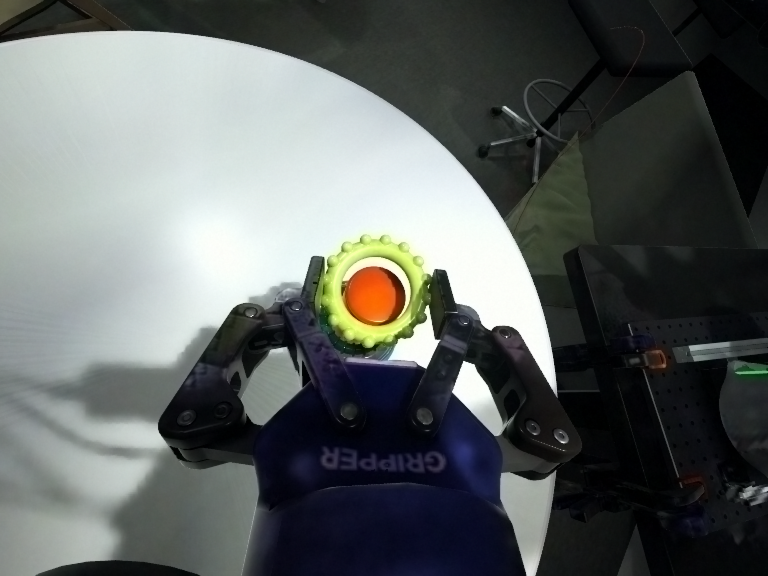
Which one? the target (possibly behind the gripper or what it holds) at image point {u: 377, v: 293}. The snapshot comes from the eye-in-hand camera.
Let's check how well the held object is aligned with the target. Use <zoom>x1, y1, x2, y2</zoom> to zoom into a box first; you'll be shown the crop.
<zoom>280, 230, 450, 400</zoom>
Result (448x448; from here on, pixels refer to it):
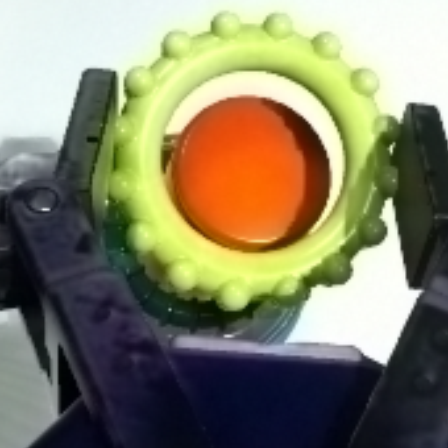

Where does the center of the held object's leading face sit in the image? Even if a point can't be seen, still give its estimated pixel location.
(250, 164)

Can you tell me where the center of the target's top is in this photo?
(256, 168)

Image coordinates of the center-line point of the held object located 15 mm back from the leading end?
(258, 155)

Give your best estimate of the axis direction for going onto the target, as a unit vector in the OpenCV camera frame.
[-0.24, 0.30, 0.92]

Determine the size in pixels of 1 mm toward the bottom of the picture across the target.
3.9

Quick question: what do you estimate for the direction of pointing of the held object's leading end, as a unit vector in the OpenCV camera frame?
[-0.13, 0.15, 0.98]

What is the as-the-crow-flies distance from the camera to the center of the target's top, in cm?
20.6 cm

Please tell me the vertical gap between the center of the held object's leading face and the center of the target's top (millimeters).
7.7 mm

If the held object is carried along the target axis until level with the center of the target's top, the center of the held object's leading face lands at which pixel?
(243, 174)

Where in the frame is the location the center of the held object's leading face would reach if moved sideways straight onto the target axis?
(263, 158)

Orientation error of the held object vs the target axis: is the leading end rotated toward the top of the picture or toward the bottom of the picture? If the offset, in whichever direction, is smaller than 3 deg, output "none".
up

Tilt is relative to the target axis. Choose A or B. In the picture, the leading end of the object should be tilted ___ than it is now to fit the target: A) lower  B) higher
A
